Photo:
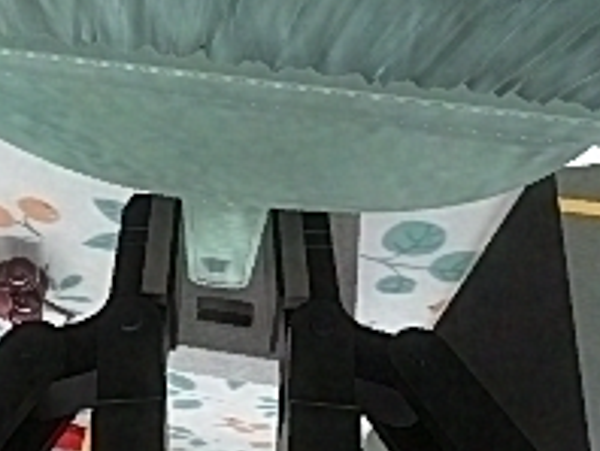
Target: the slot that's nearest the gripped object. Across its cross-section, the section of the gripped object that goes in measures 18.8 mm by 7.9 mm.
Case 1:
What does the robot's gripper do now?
Tilt the gripped object's rear end 11 deg further from the camera, pivoting on its leading end. Roll it 2 deg clockwise, as seen from its rear end. Move the gripped object 4 mm to the right. Then push it straight in.
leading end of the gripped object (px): [219, 275]
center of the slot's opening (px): [225, 311]
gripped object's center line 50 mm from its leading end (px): [228, 224]
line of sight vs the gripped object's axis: 15 deg
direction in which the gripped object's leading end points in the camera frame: [-0.05, 0.29, 0.95]
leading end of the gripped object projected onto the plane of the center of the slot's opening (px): [213, 309]
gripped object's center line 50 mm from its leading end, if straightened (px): [232, 190]
